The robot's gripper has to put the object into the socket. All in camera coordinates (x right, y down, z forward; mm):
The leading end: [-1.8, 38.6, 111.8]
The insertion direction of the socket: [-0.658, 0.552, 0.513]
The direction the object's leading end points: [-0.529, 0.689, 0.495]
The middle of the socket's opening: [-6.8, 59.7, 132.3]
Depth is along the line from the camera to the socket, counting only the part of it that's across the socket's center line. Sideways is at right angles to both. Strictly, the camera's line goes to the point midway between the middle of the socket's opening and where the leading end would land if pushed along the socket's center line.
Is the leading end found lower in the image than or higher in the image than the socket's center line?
Higher
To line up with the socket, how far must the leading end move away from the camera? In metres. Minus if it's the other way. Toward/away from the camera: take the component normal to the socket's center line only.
0.0129
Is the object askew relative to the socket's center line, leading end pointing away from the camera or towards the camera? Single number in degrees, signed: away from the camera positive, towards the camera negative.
4
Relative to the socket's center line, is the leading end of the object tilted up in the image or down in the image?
Down
